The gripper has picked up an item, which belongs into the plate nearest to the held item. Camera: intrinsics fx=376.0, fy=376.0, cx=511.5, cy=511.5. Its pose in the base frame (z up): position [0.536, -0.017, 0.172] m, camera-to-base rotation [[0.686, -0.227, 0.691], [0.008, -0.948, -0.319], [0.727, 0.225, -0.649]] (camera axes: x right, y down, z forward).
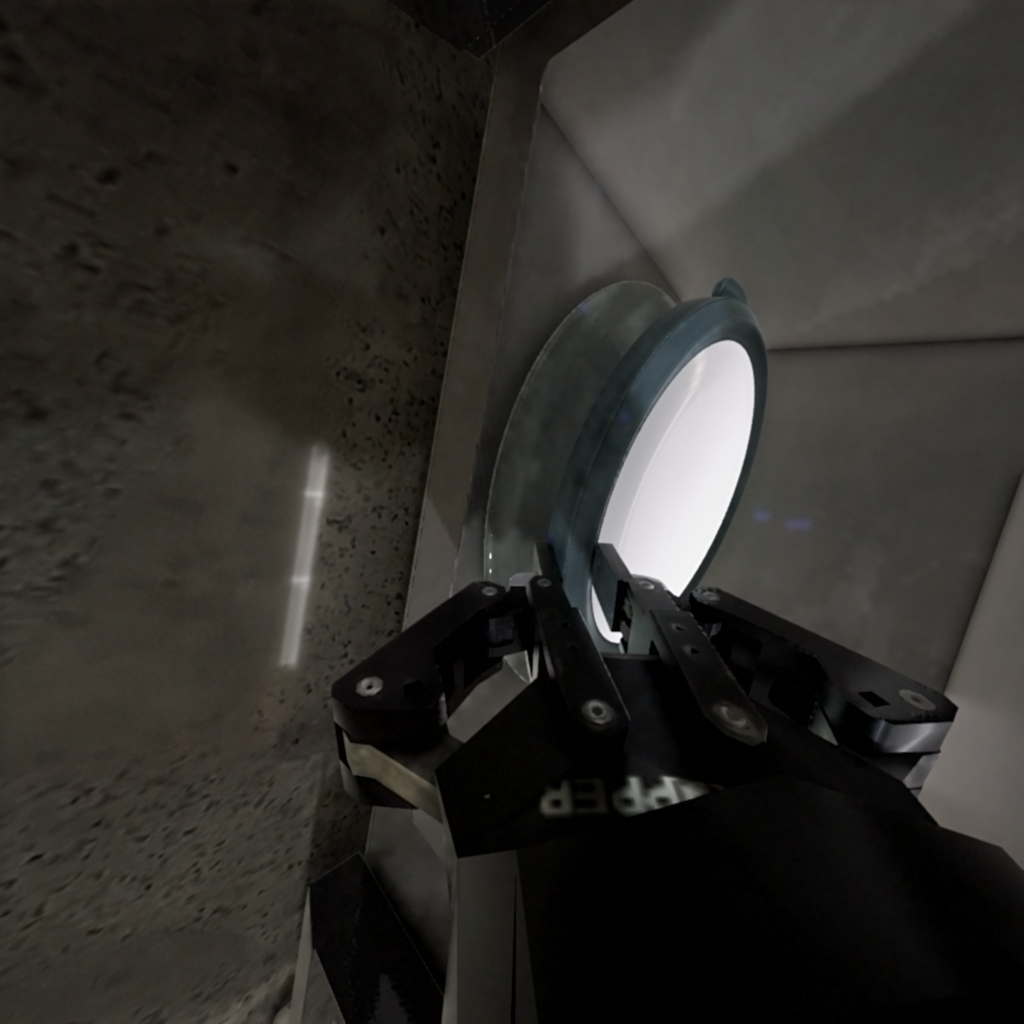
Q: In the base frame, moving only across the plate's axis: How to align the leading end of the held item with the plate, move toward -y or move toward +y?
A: -y

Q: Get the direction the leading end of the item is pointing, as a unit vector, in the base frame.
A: [0.07, 0.11, -0.99]
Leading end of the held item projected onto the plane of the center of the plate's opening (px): (626, 484)
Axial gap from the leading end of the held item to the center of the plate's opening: 27 mm
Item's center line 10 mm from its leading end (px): (681, 497)

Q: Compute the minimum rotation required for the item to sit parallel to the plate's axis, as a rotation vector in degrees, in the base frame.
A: [-6, 4, 0]

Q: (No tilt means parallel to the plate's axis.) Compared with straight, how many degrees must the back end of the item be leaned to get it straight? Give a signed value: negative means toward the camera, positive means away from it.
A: +1.9°

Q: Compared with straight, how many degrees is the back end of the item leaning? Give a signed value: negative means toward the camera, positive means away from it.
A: -1.9°
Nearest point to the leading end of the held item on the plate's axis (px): (666, 510)

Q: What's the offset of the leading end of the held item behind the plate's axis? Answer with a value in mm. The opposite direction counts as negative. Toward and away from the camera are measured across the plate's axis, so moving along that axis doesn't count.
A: -10
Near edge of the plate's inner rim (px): (511, 482)
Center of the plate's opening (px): (628, 502)
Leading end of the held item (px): (666, 492)

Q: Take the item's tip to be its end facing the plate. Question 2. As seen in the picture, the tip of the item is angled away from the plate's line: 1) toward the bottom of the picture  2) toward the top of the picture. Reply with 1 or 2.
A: 2
